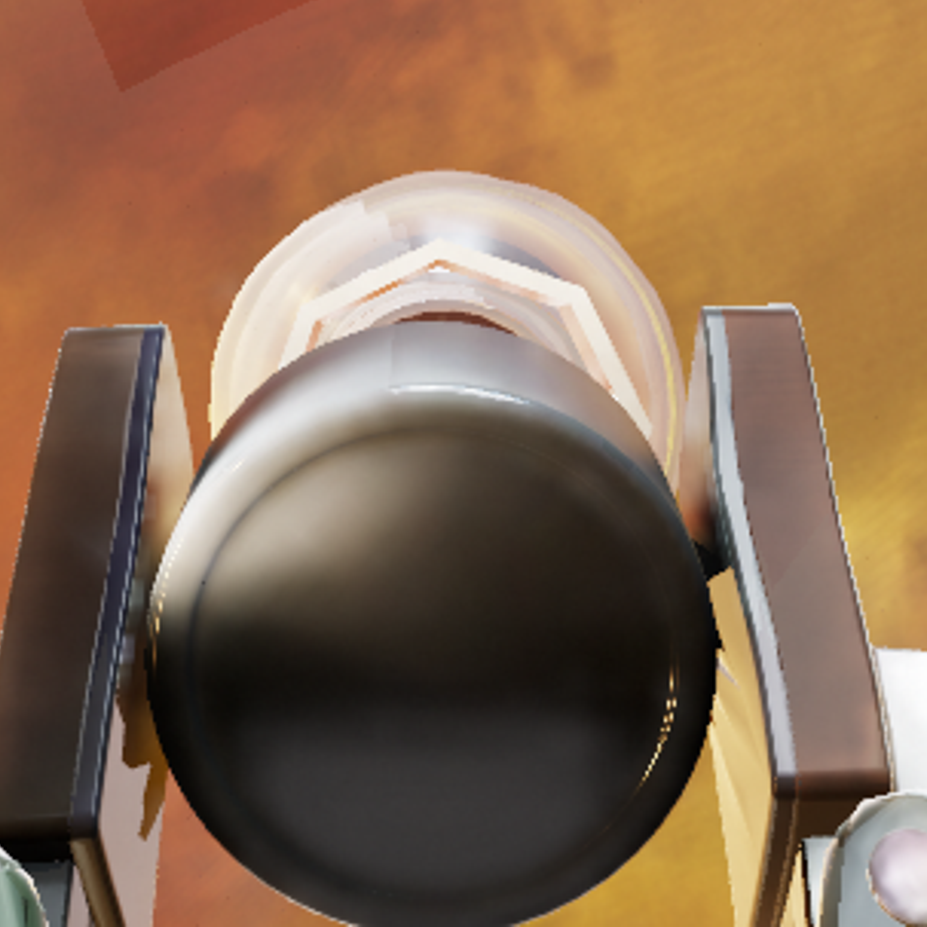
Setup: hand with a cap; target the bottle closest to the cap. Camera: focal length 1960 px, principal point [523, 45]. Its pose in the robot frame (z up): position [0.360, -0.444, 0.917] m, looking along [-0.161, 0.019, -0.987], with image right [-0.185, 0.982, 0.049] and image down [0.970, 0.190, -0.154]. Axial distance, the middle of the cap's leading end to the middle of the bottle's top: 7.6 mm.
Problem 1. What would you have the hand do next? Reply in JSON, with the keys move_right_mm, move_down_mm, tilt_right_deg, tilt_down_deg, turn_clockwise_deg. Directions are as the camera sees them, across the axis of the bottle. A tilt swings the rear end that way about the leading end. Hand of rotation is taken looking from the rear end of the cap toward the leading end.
{"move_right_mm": 1.3, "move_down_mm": -8.0, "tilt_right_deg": 0, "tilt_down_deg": -15, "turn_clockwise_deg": 0}

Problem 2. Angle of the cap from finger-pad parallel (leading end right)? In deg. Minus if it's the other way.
-1

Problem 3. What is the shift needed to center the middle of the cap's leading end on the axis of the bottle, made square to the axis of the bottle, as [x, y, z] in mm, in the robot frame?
[-8.1, -0.2, 0.0]

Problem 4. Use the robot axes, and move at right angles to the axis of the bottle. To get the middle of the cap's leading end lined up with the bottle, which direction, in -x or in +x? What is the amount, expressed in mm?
8.1 mm -x

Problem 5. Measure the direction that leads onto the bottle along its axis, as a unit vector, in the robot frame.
[0.00, 0.00, -1.00]
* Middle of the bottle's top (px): [449, 440]
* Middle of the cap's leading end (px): [430, 563]
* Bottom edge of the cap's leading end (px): [428, 803]
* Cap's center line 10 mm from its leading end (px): [432, 620]
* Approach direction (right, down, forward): [-0.05, 0.15, 0.99]
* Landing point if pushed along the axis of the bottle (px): [430, 552]
